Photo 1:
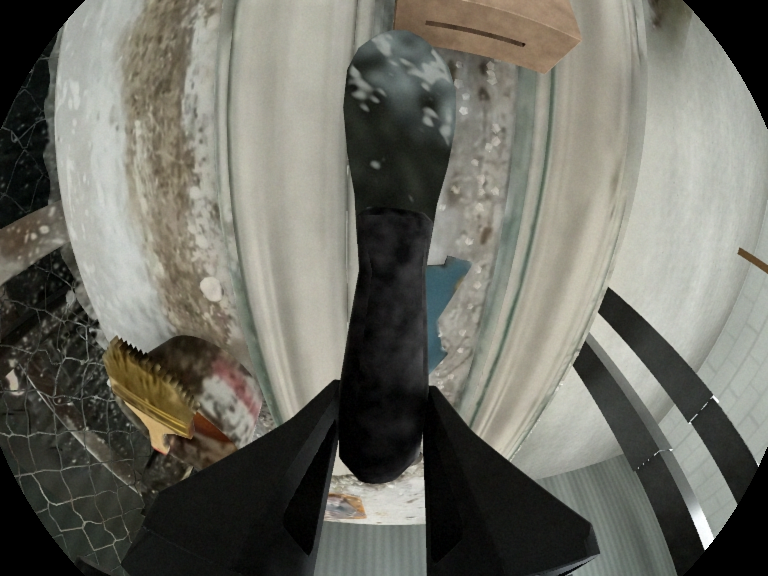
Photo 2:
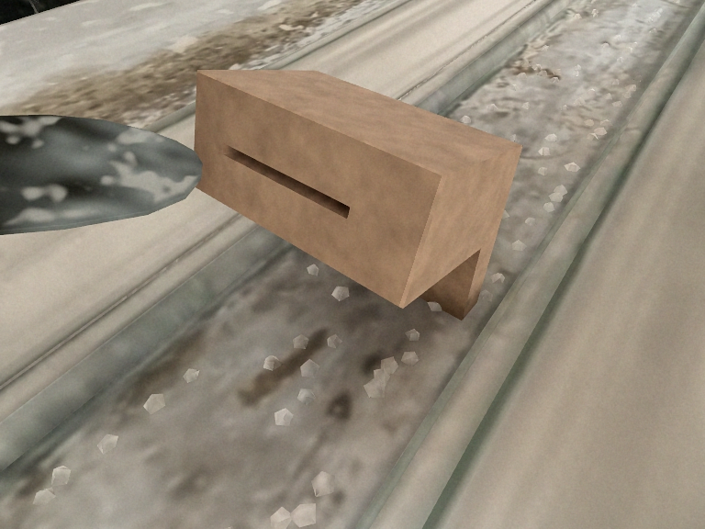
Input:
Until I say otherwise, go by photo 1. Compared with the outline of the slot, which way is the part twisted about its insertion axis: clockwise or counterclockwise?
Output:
It's twisted clockwise.
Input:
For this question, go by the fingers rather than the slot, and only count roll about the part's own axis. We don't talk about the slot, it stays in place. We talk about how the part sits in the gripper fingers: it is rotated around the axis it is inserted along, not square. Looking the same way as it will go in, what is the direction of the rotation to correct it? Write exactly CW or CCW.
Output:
CCW
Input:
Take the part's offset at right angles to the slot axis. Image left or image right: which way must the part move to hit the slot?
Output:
Image right
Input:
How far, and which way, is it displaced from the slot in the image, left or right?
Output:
29.4 mm left
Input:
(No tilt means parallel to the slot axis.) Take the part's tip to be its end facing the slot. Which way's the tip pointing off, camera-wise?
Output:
Away from the camera.
